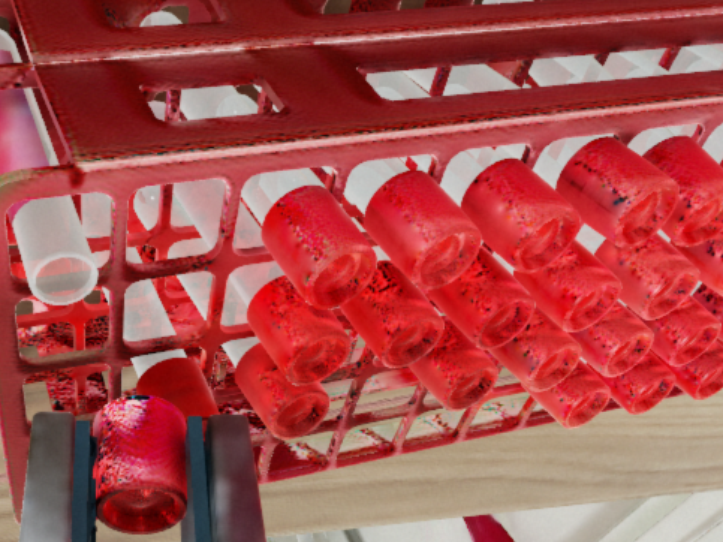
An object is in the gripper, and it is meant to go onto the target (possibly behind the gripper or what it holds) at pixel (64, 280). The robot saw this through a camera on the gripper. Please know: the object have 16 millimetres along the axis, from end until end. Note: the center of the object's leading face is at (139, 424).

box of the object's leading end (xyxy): [93, 393, 185, 452]
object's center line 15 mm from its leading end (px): (141, 503)
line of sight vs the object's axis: 50°

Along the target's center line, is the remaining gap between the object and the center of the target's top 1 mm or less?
no
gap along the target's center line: 0.024 m
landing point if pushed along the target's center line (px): (102, 316)

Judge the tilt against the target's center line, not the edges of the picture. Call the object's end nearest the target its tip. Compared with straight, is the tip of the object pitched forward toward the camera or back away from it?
The tip is pitched back away from the camera.

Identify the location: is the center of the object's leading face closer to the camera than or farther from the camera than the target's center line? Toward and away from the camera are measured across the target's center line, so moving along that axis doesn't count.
farther

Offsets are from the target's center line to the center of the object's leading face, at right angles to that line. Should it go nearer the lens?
Yes

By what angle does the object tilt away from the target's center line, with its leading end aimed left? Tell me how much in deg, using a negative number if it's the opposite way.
-14

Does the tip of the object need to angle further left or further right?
Further left

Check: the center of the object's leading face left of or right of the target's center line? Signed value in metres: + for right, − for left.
0.004
